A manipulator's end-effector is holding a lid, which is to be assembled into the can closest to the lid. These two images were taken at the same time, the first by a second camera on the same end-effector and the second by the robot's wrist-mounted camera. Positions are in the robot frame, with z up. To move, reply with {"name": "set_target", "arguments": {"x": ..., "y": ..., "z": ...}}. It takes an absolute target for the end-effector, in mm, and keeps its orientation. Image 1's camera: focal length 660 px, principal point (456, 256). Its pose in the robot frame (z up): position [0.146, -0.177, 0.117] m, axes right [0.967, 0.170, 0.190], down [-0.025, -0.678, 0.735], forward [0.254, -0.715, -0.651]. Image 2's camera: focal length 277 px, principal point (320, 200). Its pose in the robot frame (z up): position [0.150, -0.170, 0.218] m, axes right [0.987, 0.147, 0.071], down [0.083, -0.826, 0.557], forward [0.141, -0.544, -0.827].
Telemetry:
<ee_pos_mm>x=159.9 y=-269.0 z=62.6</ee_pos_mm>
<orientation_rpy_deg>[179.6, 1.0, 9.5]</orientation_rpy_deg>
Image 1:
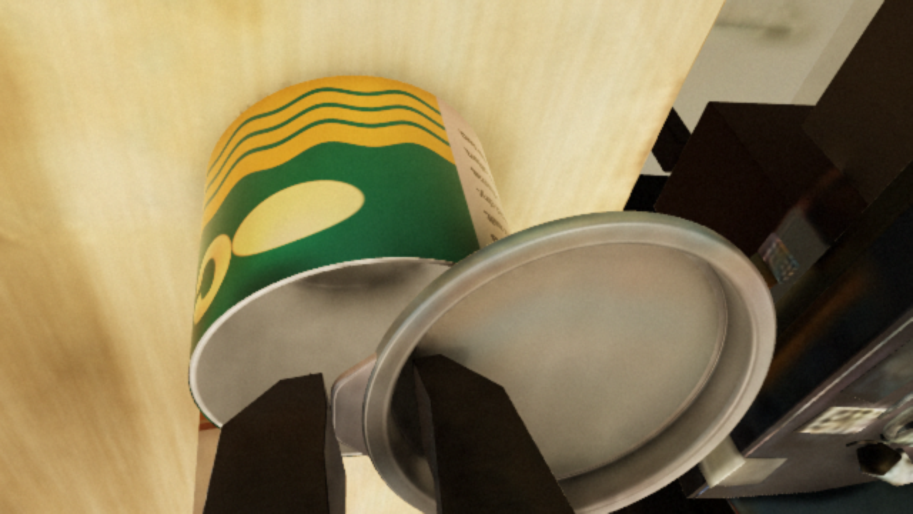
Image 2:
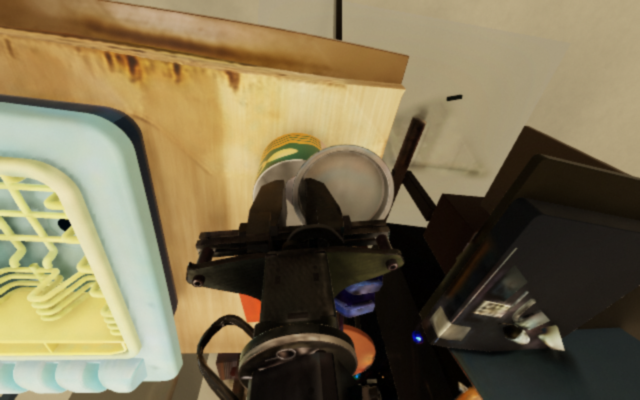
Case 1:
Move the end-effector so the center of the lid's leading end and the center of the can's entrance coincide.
{"name": "set_target", "arguments": {"x": 131.6, "y": -285.3, "z": 51.9}}
